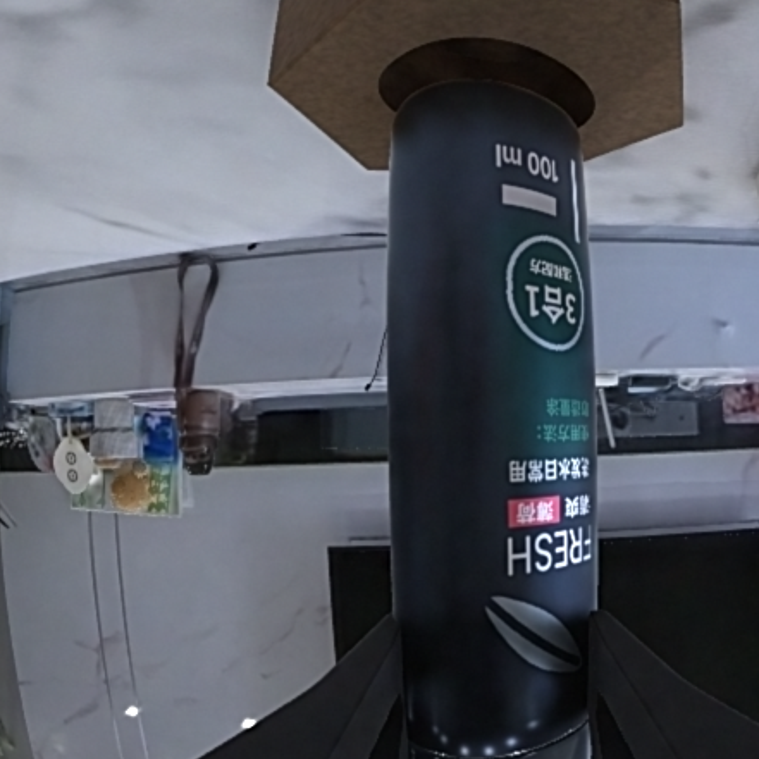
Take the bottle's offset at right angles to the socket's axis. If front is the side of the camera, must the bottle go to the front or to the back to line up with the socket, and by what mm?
To the front, 3.6 mm.
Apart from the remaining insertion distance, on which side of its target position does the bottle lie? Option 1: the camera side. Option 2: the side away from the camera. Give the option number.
2
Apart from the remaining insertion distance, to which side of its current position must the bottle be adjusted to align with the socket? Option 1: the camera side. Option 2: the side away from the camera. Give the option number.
1
